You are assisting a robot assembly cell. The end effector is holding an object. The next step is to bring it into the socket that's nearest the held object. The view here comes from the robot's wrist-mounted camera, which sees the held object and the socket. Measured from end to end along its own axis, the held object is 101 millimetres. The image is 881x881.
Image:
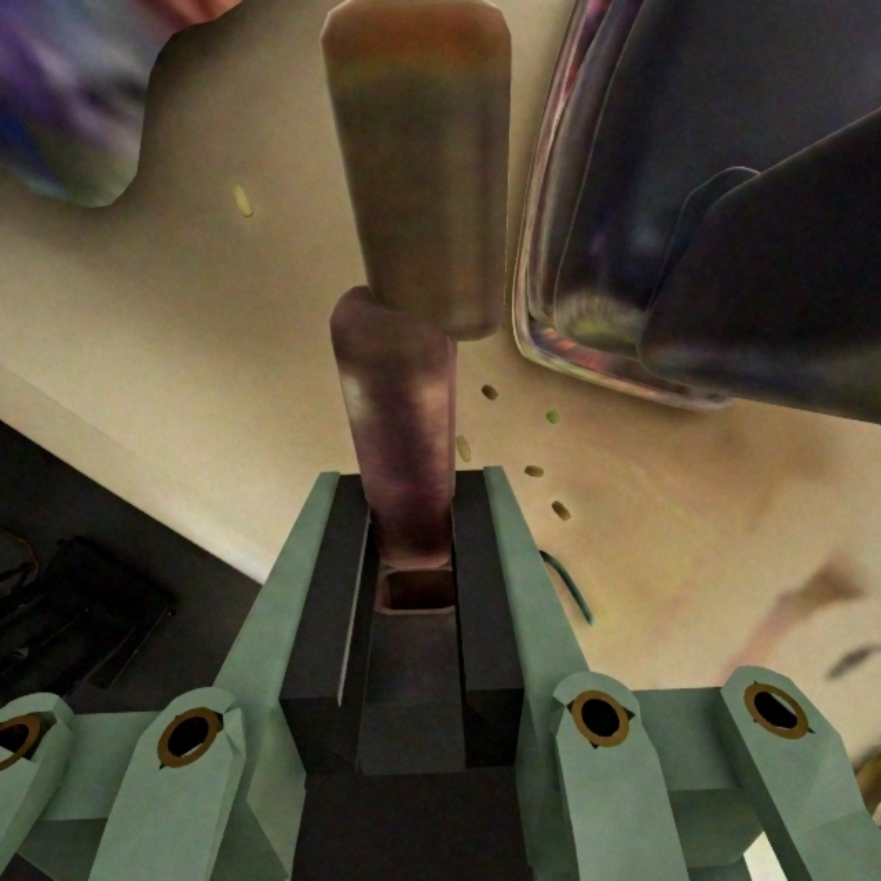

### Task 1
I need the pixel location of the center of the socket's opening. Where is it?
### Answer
(420, 589)

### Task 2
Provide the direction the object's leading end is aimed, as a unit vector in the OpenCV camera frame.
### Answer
[0.02, 0.69, 0.73]

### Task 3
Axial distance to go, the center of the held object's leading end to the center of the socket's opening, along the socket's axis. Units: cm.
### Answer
1.1 cm

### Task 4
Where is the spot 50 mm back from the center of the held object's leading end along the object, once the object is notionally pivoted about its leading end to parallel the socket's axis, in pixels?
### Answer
(411, 387)

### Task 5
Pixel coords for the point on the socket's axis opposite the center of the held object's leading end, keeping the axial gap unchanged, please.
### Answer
(419, 563)

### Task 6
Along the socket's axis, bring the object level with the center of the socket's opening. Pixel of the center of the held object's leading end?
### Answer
(420, 582)

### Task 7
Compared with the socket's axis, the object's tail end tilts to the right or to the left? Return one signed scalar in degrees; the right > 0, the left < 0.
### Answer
-2

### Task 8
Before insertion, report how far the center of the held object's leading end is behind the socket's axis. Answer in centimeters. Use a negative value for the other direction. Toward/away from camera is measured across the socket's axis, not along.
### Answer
0.2

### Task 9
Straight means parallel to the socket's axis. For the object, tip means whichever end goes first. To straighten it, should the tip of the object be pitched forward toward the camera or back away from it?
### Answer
The tip should be pitched forward toward the camera.
